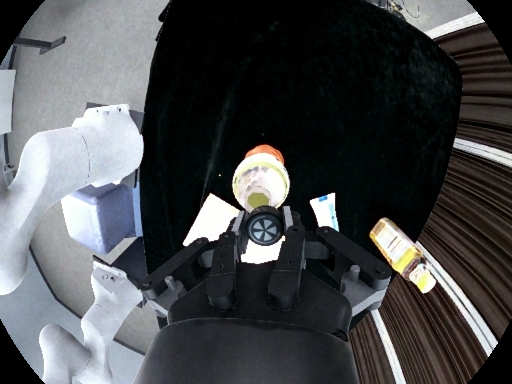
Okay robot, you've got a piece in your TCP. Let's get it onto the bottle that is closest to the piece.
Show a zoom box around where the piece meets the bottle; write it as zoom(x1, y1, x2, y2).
zoom(210, 160, 310, 260)
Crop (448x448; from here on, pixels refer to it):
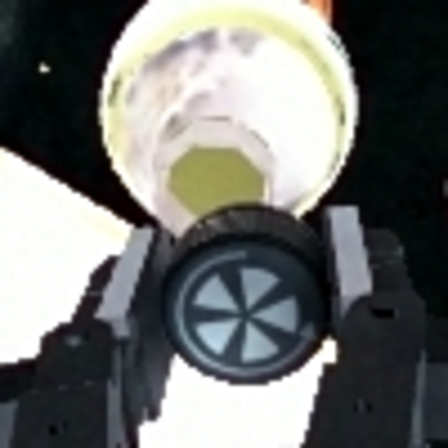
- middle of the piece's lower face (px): (249, 278)
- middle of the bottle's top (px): (213, 196)
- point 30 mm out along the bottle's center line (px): (202, 266)
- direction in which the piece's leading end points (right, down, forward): [0.09, -0.27, 0.96]
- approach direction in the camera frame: [0.07, -0.34, 0.94]
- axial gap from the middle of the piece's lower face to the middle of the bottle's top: 11 mm
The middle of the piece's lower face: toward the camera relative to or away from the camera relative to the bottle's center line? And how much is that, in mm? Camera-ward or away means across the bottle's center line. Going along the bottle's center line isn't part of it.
away, 12 mm
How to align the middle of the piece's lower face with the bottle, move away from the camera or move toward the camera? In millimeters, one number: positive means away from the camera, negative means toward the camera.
-12
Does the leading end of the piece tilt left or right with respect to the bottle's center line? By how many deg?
right, 1°
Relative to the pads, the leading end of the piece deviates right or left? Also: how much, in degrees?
0°
